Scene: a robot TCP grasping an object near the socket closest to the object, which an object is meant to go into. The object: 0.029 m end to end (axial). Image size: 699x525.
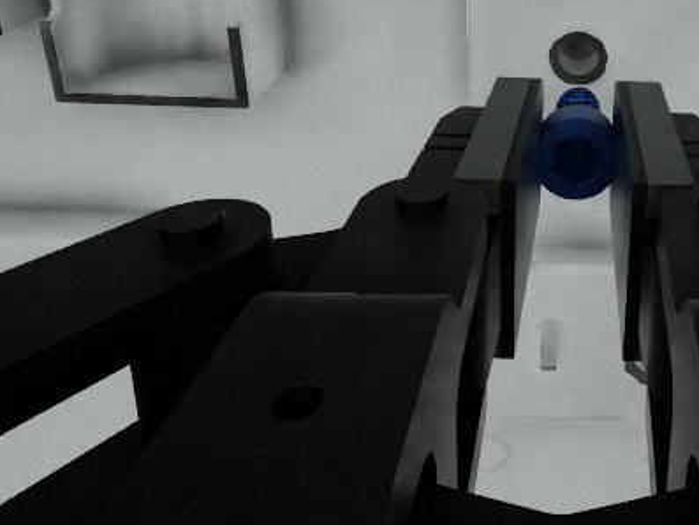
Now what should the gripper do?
Swing the object's tail end 10 deg further from the camera, pivoting on its leading end. Then slide it straight in.
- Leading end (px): (578, 108)
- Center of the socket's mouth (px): (578, 58)
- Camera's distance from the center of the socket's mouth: 15.8 cm
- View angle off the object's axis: 15 deg
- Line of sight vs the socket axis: 21 deg
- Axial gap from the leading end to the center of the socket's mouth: 25.9 mm
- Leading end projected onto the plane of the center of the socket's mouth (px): (579, 57)
